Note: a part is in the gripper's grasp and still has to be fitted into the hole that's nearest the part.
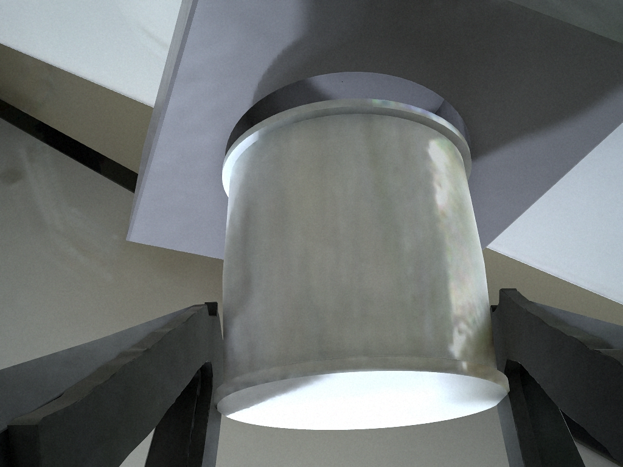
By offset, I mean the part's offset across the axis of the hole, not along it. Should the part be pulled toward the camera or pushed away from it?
pushed
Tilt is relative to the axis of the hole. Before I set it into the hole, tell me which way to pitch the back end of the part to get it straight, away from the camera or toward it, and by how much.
Toward the camera by 9°
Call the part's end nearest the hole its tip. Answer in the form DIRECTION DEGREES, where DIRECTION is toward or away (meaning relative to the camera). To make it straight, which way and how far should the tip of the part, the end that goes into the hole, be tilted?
away 9
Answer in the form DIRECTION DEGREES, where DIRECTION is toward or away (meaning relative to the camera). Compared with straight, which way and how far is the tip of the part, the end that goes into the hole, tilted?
toward 9
